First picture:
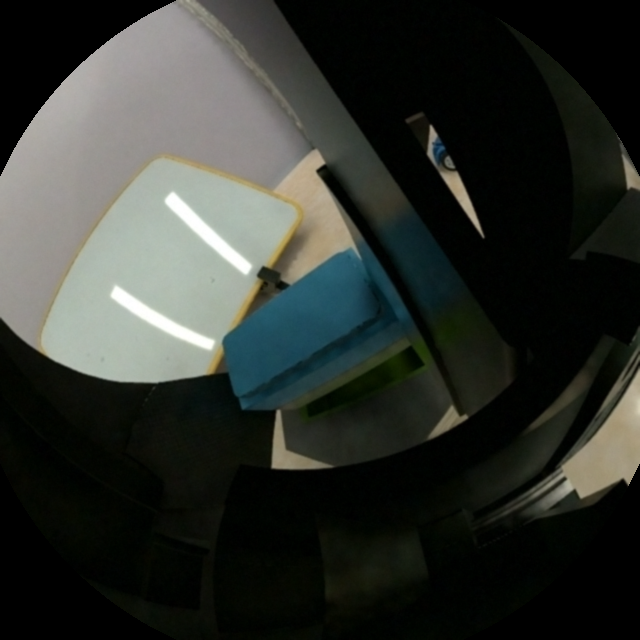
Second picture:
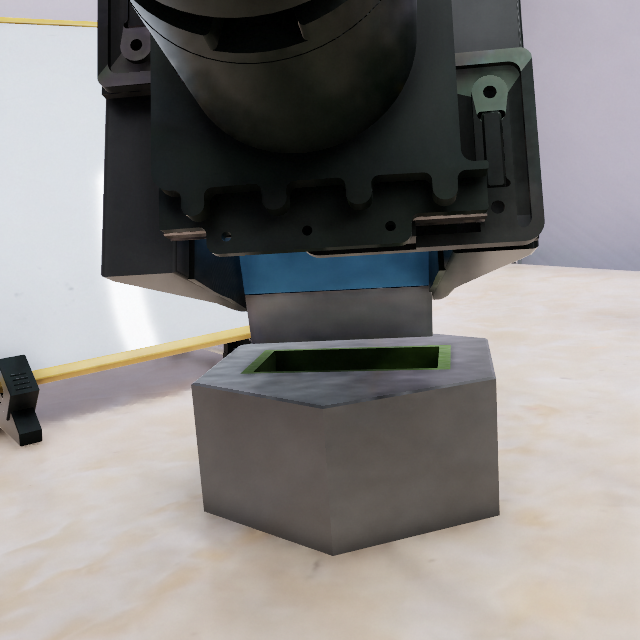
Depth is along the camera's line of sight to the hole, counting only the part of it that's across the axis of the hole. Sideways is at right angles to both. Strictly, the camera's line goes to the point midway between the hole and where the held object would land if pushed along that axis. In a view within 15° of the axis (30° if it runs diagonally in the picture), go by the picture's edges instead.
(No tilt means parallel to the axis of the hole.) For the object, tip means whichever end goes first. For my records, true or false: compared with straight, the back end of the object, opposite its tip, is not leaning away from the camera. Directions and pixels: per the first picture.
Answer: True

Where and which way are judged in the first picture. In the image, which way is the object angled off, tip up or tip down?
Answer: Tip up

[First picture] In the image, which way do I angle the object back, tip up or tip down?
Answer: Tip down

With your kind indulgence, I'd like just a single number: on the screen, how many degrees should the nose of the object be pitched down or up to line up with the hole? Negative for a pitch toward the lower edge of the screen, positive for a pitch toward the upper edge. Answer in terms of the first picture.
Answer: -6°

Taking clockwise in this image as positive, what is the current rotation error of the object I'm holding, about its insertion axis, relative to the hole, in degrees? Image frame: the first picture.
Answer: -4°

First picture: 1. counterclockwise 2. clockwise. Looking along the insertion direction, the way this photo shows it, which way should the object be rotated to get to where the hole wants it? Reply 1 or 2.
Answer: 2

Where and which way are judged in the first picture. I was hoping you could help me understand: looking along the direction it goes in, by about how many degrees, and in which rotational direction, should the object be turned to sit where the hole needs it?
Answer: 4° clockwise

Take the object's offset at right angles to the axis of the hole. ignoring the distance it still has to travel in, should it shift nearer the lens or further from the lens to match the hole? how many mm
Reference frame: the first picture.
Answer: nearer the lens, 4.8 mm

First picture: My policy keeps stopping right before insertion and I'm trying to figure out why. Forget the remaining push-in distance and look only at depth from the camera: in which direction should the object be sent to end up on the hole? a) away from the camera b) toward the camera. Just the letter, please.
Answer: b

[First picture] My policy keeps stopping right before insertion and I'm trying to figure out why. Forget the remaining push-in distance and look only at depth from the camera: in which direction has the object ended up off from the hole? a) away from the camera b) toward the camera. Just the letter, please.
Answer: a
